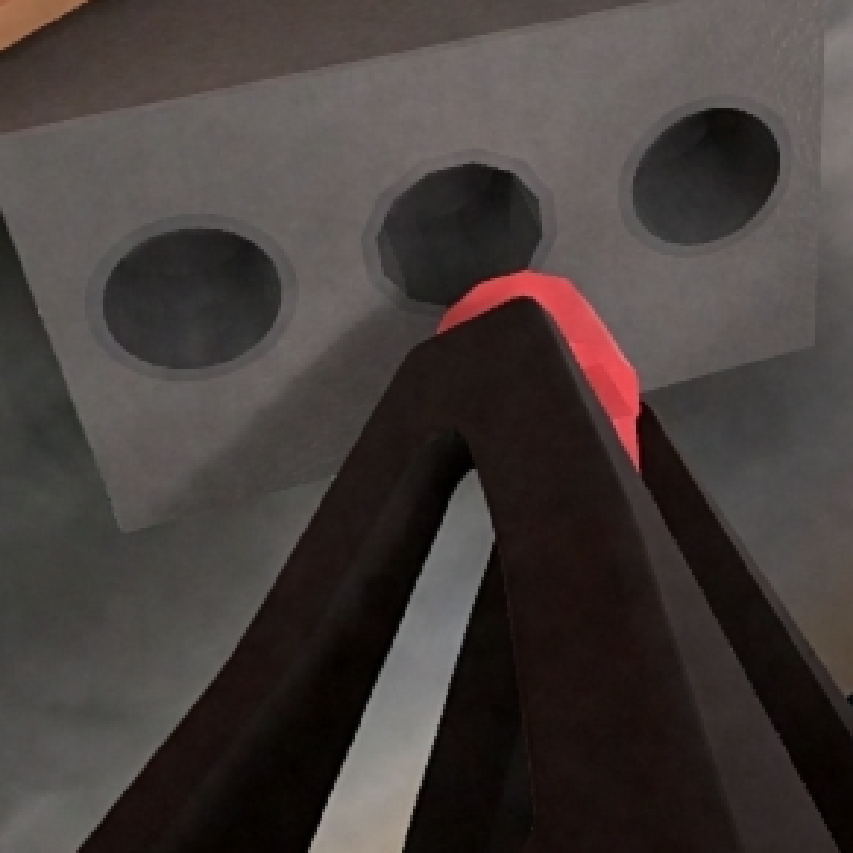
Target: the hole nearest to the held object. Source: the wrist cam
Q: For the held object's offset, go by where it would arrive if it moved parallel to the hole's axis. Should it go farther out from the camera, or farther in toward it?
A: Farther in toward the camera, 4.0 mm.

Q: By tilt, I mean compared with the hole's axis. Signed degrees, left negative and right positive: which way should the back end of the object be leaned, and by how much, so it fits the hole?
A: -4°

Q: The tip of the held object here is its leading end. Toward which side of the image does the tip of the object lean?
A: Left
